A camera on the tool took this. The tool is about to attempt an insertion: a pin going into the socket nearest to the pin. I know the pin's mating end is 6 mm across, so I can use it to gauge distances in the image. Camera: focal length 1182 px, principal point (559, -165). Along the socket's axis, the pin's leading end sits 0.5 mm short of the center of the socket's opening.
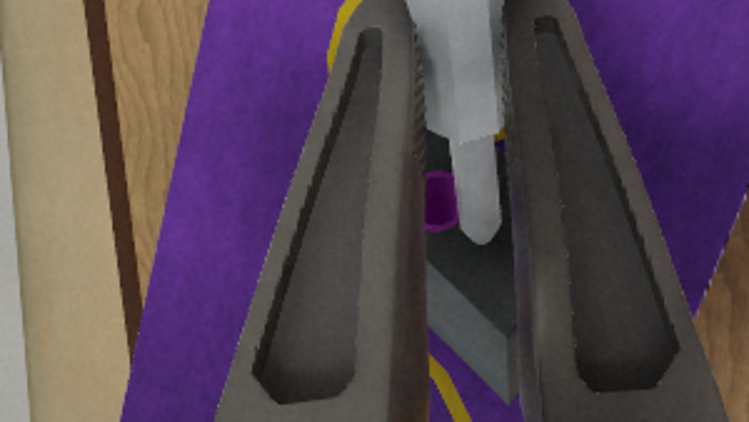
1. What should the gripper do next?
Swing the pin's back end 12 degrees closer to the camera, pivoting on its leading end. Move the pin 6.0 mm left and 6.4 mm farther from the camera. Then guide it straight in.

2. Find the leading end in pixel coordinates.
(482, 235)

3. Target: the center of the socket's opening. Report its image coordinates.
(437, 200)

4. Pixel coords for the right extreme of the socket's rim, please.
(462, 197)

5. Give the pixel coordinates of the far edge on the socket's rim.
(435, 176)

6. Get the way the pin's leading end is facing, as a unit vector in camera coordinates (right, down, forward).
[0.02, 0.76, 0.65]

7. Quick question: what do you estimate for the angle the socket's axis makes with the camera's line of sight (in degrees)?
21 degrees

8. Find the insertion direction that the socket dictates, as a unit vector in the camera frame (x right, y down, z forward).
[-0.03, 0.62, 0.79]

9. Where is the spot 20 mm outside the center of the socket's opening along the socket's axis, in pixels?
(429, 146)

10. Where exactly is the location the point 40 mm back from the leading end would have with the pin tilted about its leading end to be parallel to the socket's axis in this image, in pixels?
(474, 119)

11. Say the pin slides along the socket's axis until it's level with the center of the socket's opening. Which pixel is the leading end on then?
(482, 236)

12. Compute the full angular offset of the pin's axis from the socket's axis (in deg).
12 degrees
